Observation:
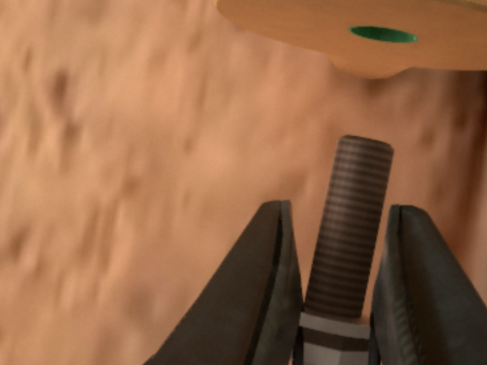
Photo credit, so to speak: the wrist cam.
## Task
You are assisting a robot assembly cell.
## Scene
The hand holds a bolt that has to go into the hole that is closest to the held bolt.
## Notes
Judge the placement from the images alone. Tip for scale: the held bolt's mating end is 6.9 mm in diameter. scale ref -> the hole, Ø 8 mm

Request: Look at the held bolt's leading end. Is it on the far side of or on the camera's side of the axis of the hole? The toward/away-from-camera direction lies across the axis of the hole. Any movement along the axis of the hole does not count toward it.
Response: Camera's side
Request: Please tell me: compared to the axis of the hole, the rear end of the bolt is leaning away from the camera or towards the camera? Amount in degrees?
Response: Away, 0.1°
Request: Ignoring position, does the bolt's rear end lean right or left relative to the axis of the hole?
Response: Left
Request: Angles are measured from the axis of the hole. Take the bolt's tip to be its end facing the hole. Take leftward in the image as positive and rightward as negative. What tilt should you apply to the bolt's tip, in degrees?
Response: 3.1°
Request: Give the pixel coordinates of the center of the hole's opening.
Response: (383, 34)
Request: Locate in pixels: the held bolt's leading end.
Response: (366, 139)
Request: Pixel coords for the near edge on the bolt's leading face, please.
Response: (367, 137)
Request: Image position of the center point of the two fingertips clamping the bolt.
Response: (334, 249)
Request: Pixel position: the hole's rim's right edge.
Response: (415, 39)
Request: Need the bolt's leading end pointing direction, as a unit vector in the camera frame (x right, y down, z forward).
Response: [0.20, -0.97, 0.10]
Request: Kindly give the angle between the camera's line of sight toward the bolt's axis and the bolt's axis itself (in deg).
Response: 85.6°
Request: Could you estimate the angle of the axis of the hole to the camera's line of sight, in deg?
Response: 78.5°
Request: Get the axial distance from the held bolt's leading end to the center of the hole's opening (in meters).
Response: 0.013 m
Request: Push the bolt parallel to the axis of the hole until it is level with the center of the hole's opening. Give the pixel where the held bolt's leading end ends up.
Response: (382, 31)
